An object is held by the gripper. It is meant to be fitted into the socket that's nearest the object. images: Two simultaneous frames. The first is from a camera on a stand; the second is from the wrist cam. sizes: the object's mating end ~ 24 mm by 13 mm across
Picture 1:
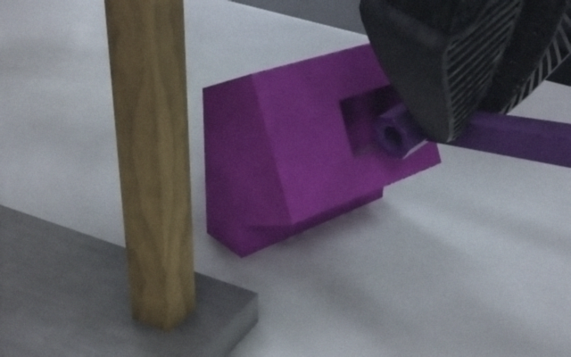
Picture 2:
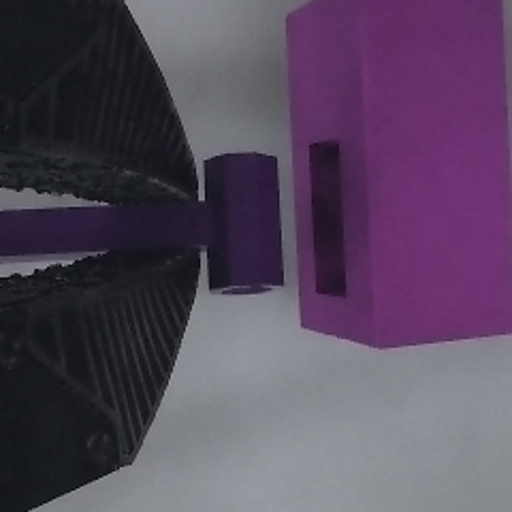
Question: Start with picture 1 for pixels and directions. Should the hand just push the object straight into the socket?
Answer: No. Swing the object's back end 14.1° up in the image, pivoting on its leading end. Roll it 11.4° clockwise, as seen from its back end. Then slide it straight in.
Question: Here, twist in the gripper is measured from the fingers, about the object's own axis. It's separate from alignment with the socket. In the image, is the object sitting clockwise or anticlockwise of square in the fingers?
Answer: anticlockwise
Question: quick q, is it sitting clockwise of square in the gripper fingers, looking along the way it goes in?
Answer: no
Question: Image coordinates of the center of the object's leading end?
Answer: [400, 117]
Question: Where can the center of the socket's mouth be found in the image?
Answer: [379, 118]
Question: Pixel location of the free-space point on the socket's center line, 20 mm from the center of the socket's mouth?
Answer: [427, 109]
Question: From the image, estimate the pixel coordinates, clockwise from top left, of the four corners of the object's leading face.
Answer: [370, 122], [423, 88], [428, 113], [376, 148]
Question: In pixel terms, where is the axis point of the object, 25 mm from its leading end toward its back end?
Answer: [468, 128]
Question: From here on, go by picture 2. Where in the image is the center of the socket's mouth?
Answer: [327, 218]
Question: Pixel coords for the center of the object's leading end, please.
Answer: [280, 223]
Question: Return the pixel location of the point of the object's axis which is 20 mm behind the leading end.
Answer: [165, 229]
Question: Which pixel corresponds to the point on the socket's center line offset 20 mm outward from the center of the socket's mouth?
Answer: [218, 224]
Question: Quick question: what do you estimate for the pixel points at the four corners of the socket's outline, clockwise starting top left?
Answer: [308, 144], [338, 138], [346, 298], [316, 293]
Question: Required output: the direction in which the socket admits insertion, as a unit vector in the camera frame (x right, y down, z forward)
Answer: [0.87, -0.04, 0.49]
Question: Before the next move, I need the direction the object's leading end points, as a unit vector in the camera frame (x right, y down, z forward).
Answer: [0.96, -0.04, 0.26]
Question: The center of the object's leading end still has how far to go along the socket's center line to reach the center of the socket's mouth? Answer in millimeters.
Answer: 8.5 mm
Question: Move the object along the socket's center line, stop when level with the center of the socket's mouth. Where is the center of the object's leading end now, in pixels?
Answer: [325, 220]
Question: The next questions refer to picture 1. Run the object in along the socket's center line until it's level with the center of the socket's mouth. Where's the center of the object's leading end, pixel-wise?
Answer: [381, 121]
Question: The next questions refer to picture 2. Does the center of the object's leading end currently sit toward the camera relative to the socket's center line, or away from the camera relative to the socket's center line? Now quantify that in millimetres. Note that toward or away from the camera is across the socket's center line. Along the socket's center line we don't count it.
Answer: 1.1 mm away
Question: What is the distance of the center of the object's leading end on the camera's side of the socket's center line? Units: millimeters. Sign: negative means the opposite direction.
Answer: -1.1
